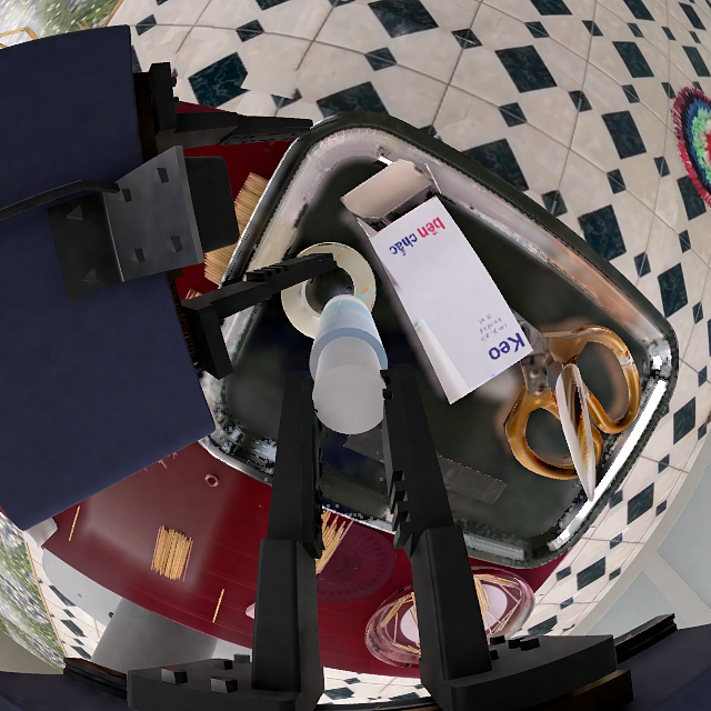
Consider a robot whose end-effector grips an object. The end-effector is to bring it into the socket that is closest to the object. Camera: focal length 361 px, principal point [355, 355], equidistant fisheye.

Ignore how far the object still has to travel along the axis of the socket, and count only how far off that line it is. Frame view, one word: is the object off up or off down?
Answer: down
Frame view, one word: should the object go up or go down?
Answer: up
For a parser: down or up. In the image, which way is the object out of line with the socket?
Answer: down
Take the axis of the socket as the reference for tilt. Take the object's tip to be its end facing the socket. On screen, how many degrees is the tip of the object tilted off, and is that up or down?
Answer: 5°, up
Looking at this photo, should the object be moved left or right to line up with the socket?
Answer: It should be moved left.
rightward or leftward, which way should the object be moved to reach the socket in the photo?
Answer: leftward
